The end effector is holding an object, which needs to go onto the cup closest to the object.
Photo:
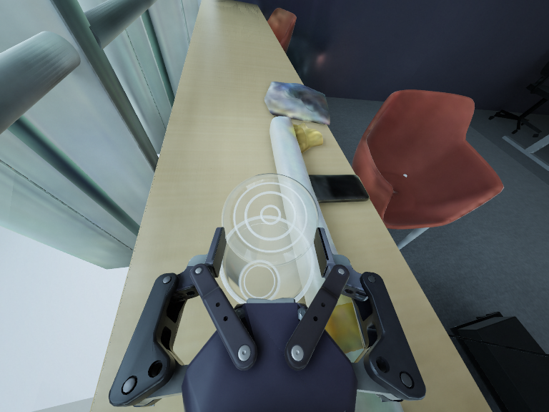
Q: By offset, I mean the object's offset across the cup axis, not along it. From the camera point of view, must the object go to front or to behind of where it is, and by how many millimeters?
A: To front, 34 mm

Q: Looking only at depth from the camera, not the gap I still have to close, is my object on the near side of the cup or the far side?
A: It's on the far side.

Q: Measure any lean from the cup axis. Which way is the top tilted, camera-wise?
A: Toward the camera.

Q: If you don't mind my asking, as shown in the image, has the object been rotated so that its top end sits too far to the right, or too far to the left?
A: Its top end sits 3° too far to the left.

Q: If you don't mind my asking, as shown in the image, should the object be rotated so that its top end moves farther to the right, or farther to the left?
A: Its top end should move 3° farther to the right.

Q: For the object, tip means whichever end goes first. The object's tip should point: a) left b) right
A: a
